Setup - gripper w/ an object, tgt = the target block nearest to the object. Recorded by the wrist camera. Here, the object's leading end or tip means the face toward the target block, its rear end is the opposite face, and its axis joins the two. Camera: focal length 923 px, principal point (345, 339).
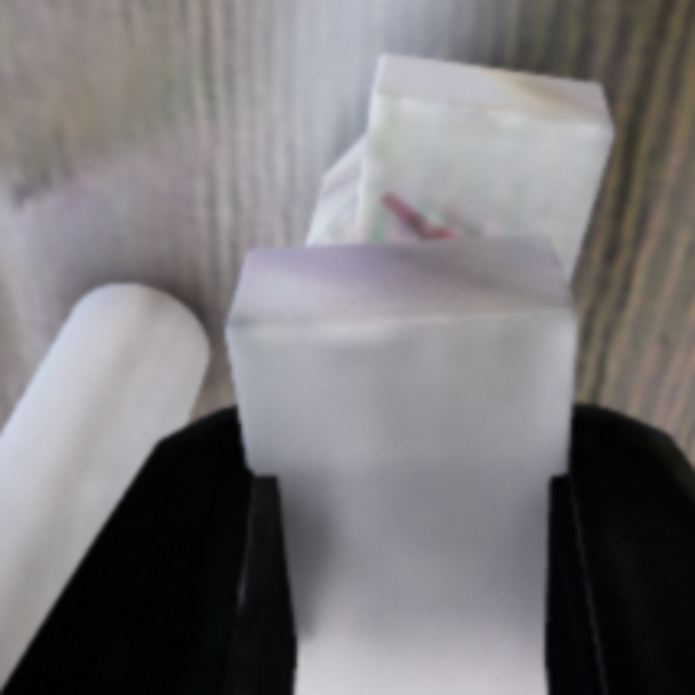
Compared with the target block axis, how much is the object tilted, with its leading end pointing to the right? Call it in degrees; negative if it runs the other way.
-4
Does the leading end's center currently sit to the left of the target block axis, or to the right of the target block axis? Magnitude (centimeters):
0.43 cm left
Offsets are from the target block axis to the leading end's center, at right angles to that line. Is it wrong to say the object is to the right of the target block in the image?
Yes
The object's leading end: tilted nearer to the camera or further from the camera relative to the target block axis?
Further
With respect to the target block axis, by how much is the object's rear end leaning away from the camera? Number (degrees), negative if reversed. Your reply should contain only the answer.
-5
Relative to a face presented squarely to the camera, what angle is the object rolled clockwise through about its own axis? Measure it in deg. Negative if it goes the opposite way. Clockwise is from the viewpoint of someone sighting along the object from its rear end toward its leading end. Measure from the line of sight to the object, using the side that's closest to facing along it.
-1
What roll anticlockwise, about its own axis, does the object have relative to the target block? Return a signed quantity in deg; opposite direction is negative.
11
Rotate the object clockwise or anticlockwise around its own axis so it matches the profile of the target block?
Clockwise
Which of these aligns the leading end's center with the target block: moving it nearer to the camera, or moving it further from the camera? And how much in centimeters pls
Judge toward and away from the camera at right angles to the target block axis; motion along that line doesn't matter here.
0.18 cm nearer
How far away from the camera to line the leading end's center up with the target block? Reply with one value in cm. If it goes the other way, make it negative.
-0.18
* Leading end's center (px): (408, 477)
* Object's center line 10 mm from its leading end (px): (410, 541)
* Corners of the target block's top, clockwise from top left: (372, 93), (623, 130), (511, 486), (323, 457)
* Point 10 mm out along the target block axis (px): (450, 362)
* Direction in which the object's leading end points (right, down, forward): [0.04, -0.52, 0.85]
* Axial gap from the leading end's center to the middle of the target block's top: 2.90 cm
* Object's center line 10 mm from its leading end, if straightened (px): (403, 547)
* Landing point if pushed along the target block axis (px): (419, 326)
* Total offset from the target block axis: 0.47 cm
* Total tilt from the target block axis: 6 degrees
